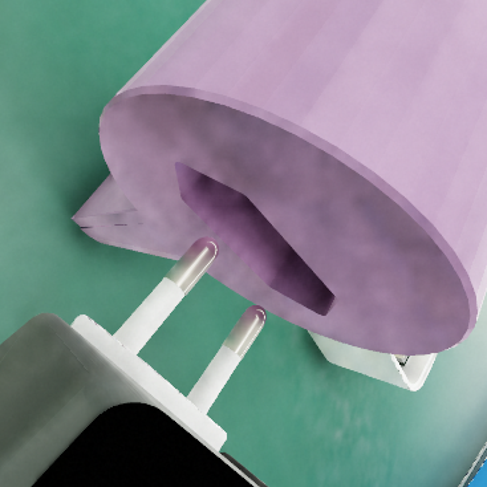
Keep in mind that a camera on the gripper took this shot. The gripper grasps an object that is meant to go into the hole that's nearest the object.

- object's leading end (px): (239, 276)
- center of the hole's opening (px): (259, 249)
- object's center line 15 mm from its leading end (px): (180, 356)
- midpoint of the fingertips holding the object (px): (113, 426)
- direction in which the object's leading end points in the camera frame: [0.57, -0.71, 0.42]
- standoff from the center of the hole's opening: 2.4 mm

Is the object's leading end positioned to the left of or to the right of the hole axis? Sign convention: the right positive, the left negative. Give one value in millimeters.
-0.4

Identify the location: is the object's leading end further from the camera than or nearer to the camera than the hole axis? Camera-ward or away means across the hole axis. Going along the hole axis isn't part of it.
further

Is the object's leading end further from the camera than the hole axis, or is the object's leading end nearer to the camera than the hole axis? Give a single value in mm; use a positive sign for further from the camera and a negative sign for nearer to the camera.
8.5

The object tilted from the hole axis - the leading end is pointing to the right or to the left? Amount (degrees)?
right, 5°

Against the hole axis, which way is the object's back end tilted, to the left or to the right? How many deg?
left, 5°

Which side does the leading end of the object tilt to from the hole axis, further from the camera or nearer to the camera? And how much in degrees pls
further, 1°
